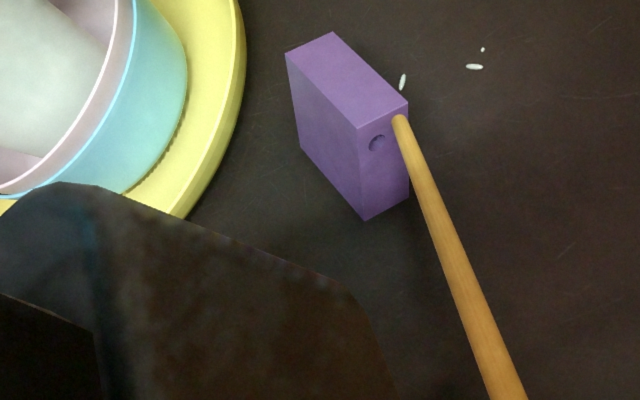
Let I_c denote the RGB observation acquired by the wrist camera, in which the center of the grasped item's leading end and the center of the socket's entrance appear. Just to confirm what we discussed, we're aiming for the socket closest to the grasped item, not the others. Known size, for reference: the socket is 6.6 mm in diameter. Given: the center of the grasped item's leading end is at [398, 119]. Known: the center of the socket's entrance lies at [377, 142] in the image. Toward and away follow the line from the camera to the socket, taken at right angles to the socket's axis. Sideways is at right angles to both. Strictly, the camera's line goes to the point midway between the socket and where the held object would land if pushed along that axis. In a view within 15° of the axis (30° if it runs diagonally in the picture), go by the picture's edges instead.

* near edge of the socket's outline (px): [372, 138]
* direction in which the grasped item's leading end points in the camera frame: [-0.14, -0.64, 0.76]
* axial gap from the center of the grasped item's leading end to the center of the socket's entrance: 1.2 mm
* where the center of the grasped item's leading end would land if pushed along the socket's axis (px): [396, 117]
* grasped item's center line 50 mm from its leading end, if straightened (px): [502, 220]
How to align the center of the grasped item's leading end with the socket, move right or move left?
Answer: left
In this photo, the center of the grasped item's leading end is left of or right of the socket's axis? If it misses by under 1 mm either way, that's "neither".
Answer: right
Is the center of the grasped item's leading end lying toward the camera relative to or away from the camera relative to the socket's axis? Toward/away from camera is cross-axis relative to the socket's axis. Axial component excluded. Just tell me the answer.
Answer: toward
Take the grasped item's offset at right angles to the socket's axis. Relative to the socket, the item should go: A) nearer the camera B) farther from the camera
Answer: B
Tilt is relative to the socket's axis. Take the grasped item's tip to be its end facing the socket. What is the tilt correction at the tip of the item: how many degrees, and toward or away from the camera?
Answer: 19° toward the camera
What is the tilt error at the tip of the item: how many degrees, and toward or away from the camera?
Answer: 19° away from the camera
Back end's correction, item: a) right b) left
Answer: a
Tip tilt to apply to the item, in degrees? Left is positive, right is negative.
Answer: +15°
